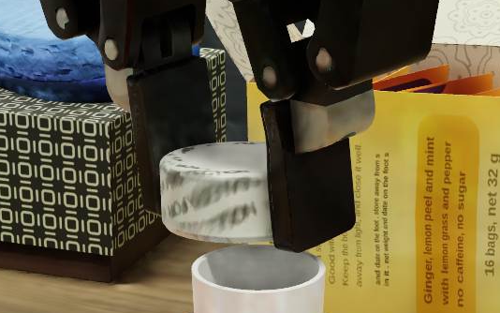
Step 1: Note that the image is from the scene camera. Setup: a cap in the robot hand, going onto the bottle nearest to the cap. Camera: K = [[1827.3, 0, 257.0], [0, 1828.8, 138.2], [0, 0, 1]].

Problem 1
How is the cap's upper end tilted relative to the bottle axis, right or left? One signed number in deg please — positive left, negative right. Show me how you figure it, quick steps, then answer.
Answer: Bottom at [241, 224]
10 mm back along its center line: [241, 184]
If it were straight, that would be at [241, 185]
The difference has a component of 0.2 px left
At about 4.13 px/mm, that's 0.2 / 4.13 = 0.0 mm
Its upper end leans asin(0.0 / 10) = 0° that way
Final answer: 0

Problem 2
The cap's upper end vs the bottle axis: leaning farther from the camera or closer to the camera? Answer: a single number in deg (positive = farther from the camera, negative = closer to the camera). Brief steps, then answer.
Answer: If it were straight, the cap would be seen about 70° from end-on
It's seen about 75° from end-on
Its upper end leans 75 - 70 = 5° farther from the camera, so its bottom points closer to the camera
Final answer: 5

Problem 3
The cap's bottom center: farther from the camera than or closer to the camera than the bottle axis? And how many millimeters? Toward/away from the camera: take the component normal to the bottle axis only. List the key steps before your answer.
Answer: Bottom at [241, 224], bottle at [258, 267]
Gap along the axis ≈ 2.8 mm
Pushed straight on, it lands at [241, 235]
Its miss has a component of 32.0 px farther from the camera
Scale that way ≈ 1.48 px/mm
Offset = 32.0 / 1.48 = 21.6 mm
Final answer: Farther, 21.6 mm
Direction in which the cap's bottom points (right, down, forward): [0.01, 0.98, 0.21]
